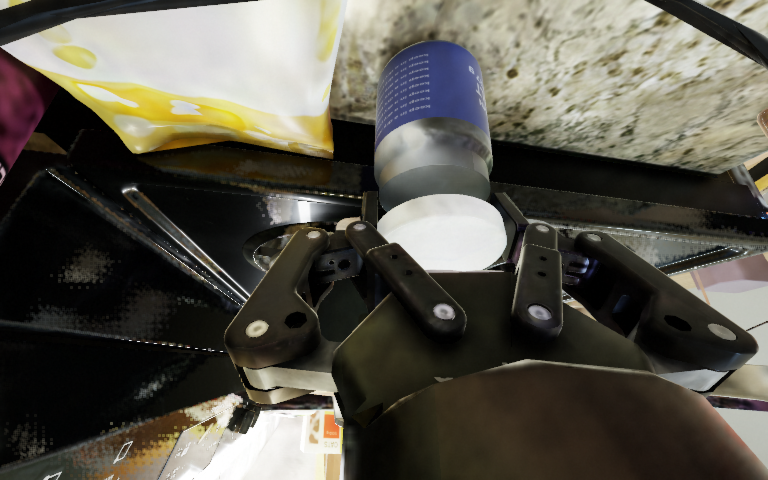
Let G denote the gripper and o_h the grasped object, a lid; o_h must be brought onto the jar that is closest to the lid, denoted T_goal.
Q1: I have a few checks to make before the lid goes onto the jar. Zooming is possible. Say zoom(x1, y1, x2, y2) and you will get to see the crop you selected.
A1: zoom(330, 100, 550, 320)
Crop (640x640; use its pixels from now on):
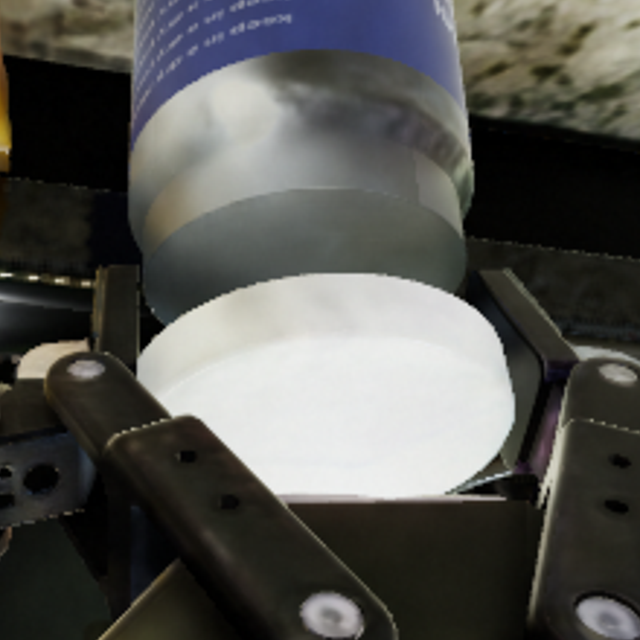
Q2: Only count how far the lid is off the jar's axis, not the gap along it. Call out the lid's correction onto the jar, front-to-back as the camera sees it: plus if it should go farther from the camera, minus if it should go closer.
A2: -4 mm
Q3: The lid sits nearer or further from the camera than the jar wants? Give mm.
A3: Further, 4 mm.
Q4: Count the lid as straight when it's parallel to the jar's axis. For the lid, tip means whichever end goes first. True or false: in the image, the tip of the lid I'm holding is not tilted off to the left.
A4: False
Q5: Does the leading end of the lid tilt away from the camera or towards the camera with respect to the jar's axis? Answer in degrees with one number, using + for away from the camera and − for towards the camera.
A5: 9
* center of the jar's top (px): (300, 289)
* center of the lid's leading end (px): (310, 395)
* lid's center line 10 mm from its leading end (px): (316, 443)
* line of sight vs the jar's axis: 60°
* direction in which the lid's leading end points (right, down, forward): [-0.01, -0.84, 0.54]
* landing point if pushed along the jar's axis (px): (304, 301)
